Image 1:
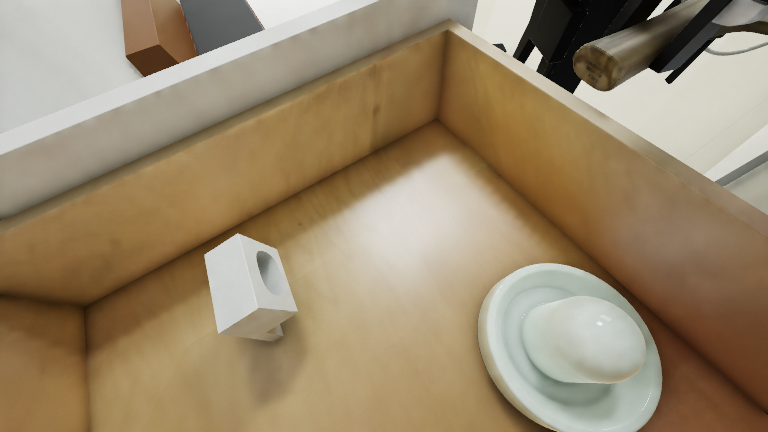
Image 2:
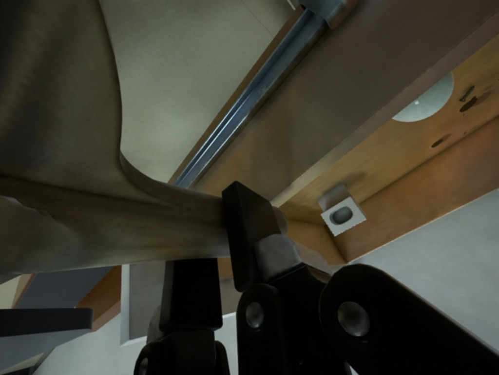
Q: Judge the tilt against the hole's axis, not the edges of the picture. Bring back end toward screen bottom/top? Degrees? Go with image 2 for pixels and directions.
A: Toward screen bottom, 8°

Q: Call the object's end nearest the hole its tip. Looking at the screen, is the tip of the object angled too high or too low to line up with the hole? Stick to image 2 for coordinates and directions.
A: Too low

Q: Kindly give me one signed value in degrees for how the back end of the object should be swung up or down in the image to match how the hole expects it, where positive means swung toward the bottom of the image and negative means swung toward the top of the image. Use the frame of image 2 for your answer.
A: +8°

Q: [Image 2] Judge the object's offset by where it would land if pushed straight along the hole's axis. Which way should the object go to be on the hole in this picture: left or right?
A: left
